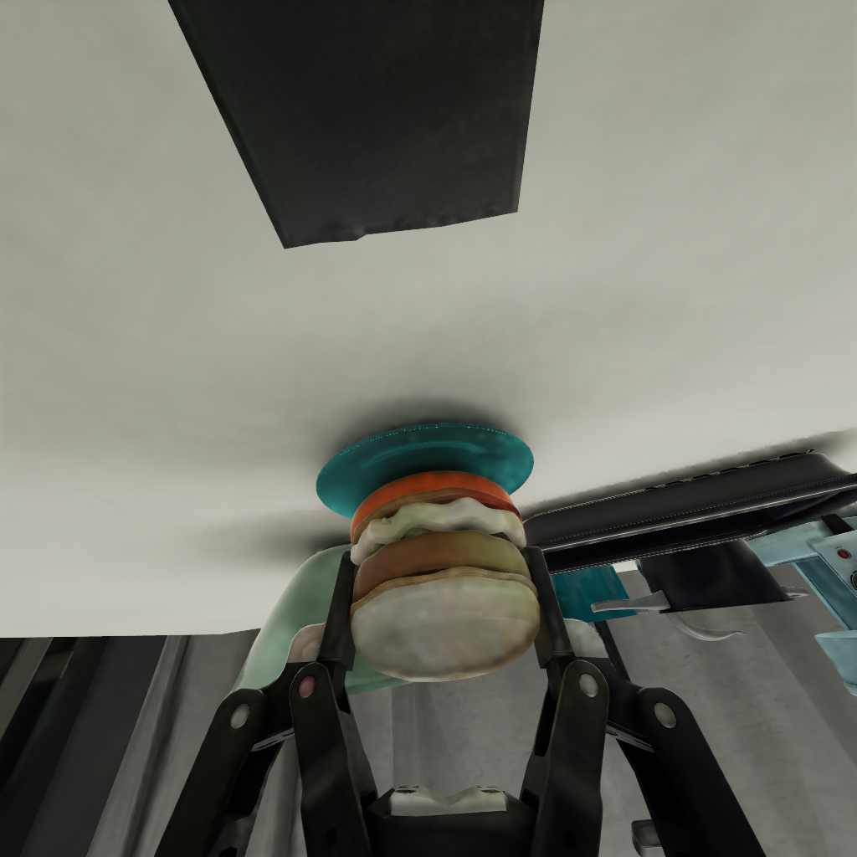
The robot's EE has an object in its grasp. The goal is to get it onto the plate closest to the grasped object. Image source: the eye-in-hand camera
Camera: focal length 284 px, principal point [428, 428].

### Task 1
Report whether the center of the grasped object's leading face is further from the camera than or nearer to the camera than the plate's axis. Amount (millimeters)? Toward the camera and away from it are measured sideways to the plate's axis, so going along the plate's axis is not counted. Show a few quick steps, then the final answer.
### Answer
Leading end at [433, 518], plate at [427, 489]
Gap along the axis ≈ 11.5 mm
Pushed straight on, it lands at [430, 496]
Its miss has a component of 7.9 px further from the camera
Scale that way ≈ 0.81 px/mm
Offset = 7.9 / 0.81 = 9.8 mm
Final answer: Further, 9.8 mm
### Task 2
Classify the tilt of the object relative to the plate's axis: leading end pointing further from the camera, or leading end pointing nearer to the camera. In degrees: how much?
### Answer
Further, 13°
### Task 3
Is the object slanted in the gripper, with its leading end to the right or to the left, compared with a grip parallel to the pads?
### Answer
Left
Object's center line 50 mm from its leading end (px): [449, 642]
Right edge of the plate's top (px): [531, 474]
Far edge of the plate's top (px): [432, 522]
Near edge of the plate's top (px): [419, 426]
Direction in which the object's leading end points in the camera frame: [-0.10, -0.65, 0.75]
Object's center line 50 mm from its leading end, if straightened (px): [450, 646]
